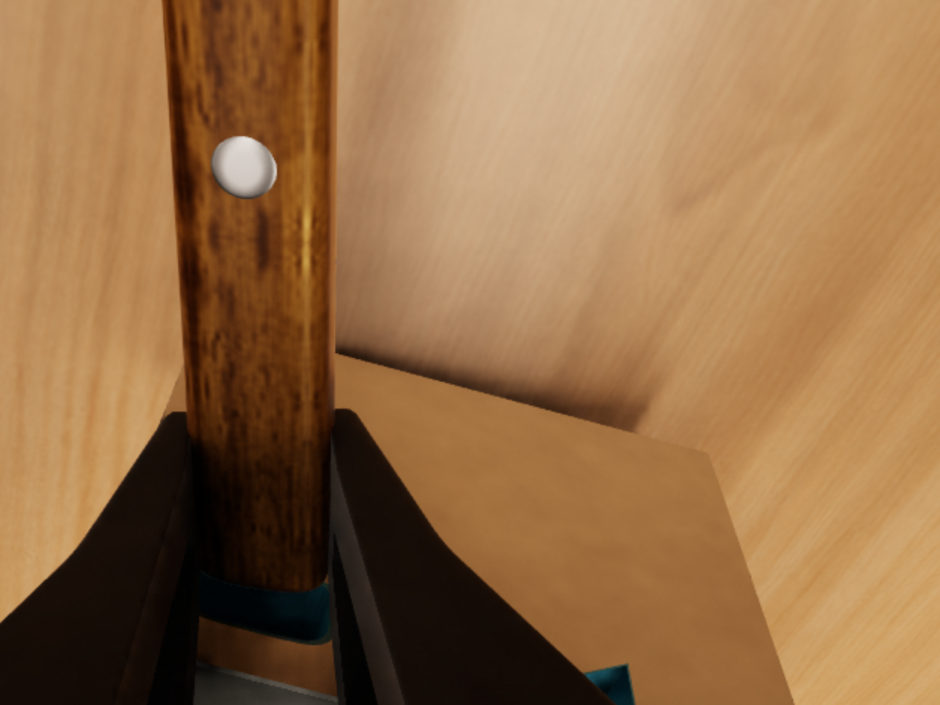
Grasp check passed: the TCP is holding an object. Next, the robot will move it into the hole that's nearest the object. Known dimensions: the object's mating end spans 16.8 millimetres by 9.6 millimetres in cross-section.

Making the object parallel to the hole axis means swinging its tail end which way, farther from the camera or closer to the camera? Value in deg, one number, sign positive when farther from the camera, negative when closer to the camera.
3
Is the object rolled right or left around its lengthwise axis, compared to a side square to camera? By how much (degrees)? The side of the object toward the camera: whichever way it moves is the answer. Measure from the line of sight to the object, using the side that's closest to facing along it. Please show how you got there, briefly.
Across its leading end, its midline runs from (211, 565) to (320, 580)
Square to the camera, that would run from (209, 574) to (320, 570)
So it's rolled about 13° left
Answer: left, 13°
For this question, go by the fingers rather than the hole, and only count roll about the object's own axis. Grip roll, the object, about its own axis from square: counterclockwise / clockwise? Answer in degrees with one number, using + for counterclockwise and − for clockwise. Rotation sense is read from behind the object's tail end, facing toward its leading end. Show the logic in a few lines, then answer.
Across its leading end, its midline runs from (211, 565) to (320, 580)
Square in the fingers, that would run from (209, 573) to (320, 571)
So it's rolled about 12° clockwise
Answer: -12
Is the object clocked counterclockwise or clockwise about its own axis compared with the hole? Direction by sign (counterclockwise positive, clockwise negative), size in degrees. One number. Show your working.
Across its leading end, its midline runs from (211, 565) to (320, 580)
Matched to the hole, that would run from (210, 567) to (320, 577)
So it's rolled about 3° clockwise
Answer: -3
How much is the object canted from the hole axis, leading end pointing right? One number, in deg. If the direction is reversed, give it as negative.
13
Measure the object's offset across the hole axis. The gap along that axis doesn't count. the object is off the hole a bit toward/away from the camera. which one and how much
away, 1.7 mm
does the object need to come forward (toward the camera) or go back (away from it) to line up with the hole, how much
forward, 1.7 mm
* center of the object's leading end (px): (265, 572)
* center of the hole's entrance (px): (261, 597)
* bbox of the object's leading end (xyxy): [208, 546, 321, 600]
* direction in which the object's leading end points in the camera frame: [0.01, 0.78, 0.62]
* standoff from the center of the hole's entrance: 2.7 mm
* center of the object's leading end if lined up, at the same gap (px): (266, 582)
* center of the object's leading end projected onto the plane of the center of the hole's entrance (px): (260, 587)
